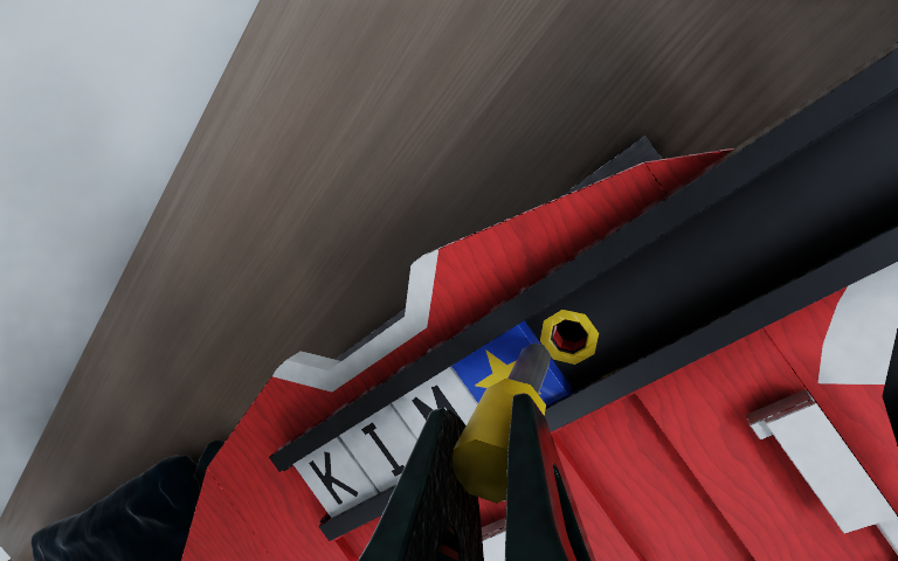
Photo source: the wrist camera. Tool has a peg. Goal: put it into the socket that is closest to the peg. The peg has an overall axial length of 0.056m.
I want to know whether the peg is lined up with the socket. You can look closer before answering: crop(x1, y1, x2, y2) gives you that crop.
crop(480, 260, 640, 420)
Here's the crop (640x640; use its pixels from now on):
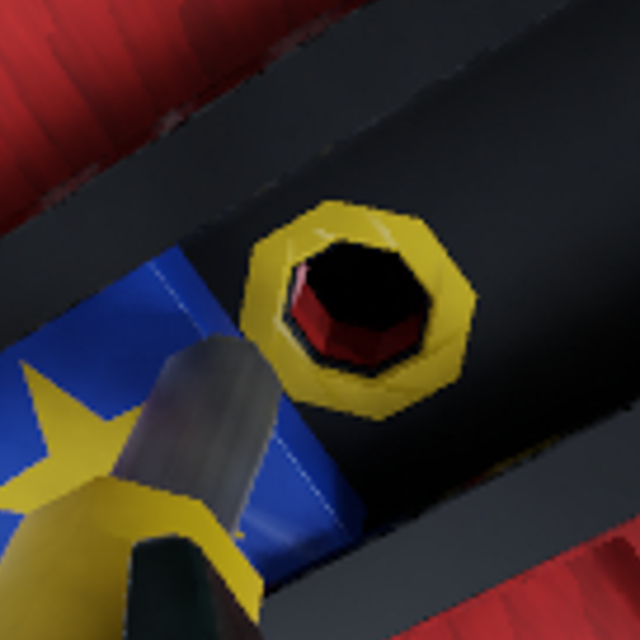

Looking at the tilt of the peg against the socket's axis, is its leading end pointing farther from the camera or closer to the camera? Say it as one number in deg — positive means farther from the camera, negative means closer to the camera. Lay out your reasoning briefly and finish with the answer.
Leading end at (228, 374)
30 mm back along its center line: (136, 586)
If it were straight, that would be at (147, 545)
The difference has a component of 44.0 px farther from the camera
At about 13.32 px/mm, that's 44.0 / 13.32 = 3.3 mm
Its back end leans asin(3.3 / 30) = 6° that way, so its leading end points closer to the camera
Answer: -6

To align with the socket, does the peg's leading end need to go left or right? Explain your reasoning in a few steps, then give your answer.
Leading end at (228, 374), socket at (355, 311)
Gap along the axis ≈ 11.2 mm
Pushed straight in, it lands at (252, 325)
Its miss has a component of 89.5 px left
Scale that way ≈ 12.4 px/mm
Offset = 89.5 / 12.4 = 7.2 mm
Answer: Right

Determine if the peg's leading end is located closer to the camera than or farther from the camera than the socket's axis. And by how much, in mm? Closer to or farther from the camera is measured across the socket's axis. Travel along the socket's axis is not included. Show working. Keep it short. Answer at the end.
Leading end at (228, 374), socket at (355, 311)
Gap along the axis ≈ 11.2 mm
Pushed straight in, it lands at (252, 325)
Its miss has a component of 52.4 px farther from the camera
Scale that way ≈ 11.12 px/mm
Offset = 52.4 / 11.12 = 4.7 mm
Answer: 4.7 mm farther
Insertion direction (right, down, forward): [0.34, -0.24, 0.91]
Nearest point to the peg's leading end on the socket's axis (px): (337, 360)
